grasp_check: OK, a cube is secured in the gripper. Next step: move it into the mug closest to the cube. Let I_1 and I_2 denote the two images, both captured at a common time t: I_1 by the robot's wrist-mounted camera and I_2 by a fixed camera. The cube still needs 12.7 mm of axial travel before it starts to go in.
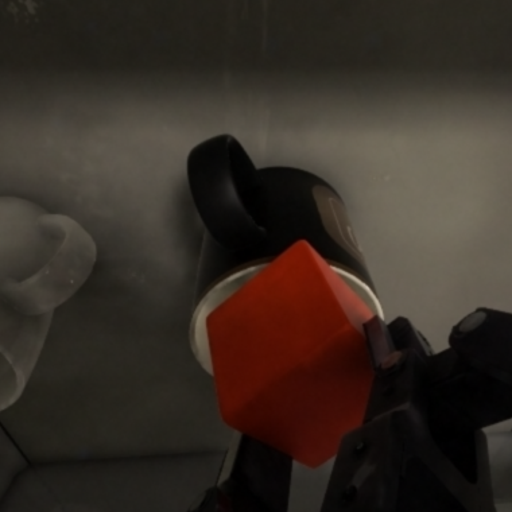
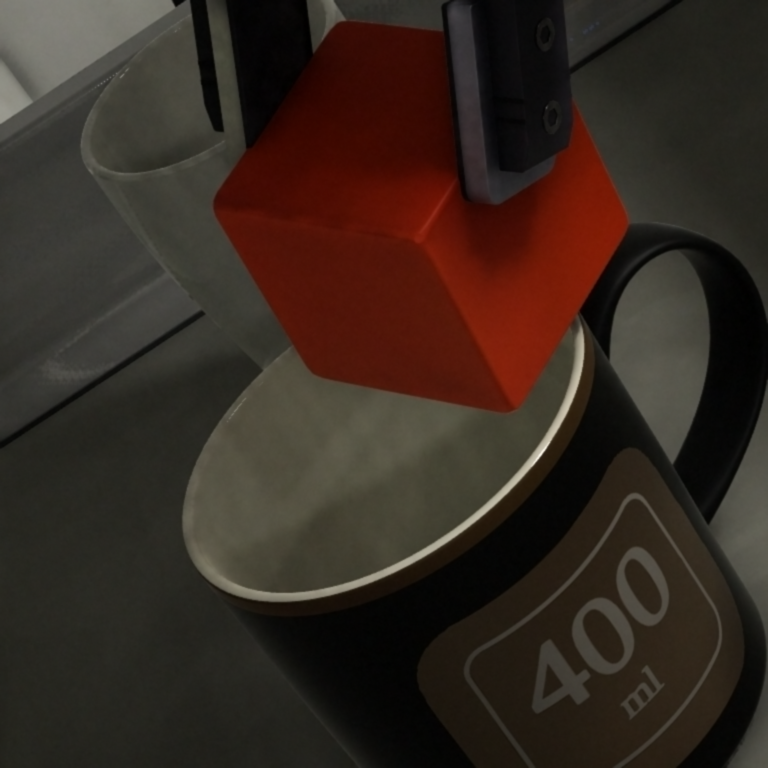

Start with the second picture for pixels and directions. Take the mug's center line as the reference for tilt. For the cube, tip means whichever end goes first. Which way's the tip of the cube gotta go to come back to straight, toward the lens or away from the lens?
Toward

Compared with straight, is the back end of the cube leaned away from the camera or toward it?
Toward the camera

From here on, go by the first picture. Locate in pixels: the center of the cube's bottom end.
(291, 311)

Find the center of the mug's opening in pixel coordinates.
(288, 338)

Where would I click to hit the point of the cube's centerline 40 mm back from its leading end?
(321, 385)

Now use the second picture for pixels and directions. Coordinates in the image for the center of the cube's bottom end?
(471, 301)

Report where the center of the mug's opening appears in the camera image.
(377, 427)

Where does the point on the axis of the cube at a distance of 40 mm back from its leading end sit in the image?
(396, 159)

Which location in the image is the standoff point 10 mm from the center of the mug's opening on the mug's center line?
(353, 391)

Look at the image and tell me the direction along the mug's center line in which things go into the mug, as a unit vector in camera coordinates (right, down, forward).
[0.48, 0.70, 0.54]

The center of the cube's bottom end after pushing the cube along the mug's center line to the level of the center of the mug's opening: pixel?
(501, 347)

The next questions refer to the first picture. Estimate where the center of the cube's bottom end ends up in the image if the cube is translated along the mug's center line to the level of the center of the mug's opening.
(288, 291)

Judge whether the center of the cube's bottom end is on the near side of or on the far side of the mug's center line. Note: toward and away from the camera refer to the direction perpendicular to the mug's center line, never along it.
near side

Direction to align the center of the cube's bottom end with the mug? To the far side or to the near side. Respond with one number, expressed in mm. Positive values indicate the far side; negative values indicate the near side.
28.7
